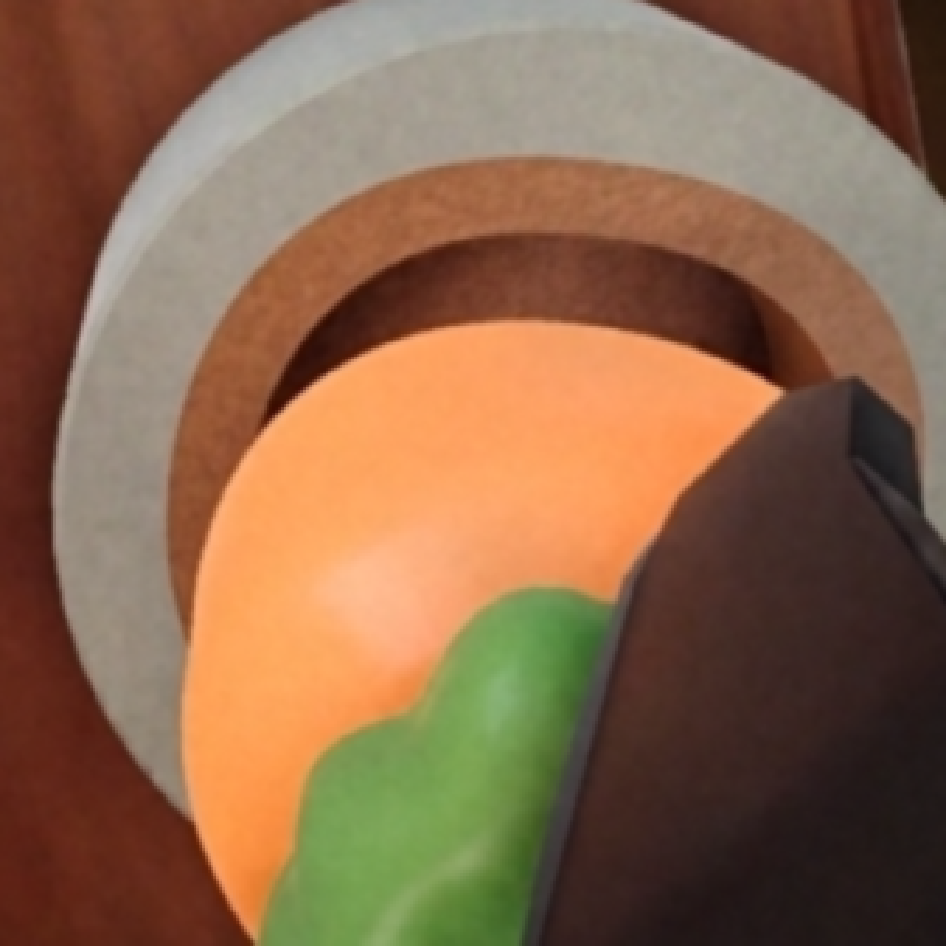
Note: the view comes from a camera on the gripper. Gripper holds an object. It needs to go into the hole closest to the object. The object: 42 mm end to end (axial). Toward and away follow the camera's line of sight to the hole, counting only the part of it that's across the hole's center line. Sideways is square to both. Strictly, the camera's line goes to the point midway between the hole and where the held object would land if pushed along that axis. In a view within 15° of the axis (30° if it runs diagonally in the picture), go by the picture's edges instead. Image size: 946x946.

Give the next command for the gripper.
Tilt the object's back end 5° right, pivoting on its leading end. Move the object 3 mm right and 4 mm to the far side. Then push it straight in.
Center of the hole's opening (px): (552, 519)
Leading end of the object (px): (543, 633)
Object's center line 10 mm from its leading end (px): (557, 716)
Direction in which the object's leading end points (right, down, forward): [-0.02, -0.32, 0.95]
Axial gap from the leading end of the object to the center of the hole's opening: 24 mm
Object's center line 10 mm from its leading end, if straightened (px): (576, 714)
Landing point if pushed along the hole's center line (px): (484, 488)
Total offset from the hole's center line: 5 mm
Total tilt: 6°
